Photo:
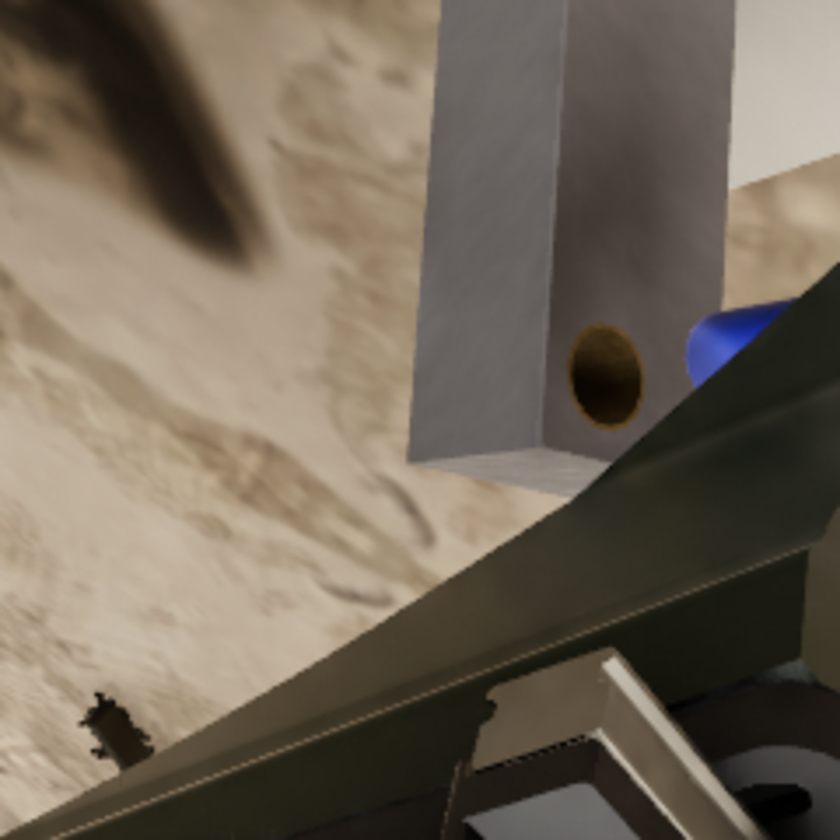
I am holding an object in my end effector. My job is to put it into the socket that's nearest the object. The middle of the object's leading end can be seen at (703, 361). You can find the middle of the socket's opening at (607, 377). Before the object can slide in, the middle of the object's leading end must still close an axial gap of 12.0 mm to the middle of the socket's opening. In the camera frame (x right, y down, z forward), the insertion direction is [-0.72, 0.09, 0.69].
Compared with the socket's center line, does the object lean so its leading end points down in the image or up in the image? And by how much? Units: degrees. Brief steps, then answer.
Leading end at (703, 361)
10 mm back along its center line: (774, 348)
If it were straight, that would be at (775, 350)
The difference has a component of 2.2 px up in the image
At about 9.5 px/mm, that's 2.2 / 9.5 = 0.2 mm
Its back end leans asin(0.2 / 10) = 1° that way, so its leading end points down in the image
Final answer: Down, 1 degree

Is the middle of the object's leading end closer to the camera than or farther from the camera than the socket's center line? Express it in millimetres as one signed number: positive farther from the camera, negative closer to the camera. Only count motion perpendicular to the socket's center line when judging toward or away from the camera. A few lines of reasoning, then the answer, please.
Leading end at (703, 361), socket at (607, 377)
Gap along the axis ≈ 12.0 mm
Pushed straight in, it lands at (623, 373)
Its miss has a component of 16.7 px farther from the camera
Scale that way ≈ 6.07 px/mm
Offset = 16.7 / 6.07 = 2.8 mm
Final answer: 2.8

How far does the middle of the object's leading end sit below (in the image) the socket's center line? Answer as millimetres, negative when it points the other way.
-0.2
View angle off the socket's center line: 47 degrees
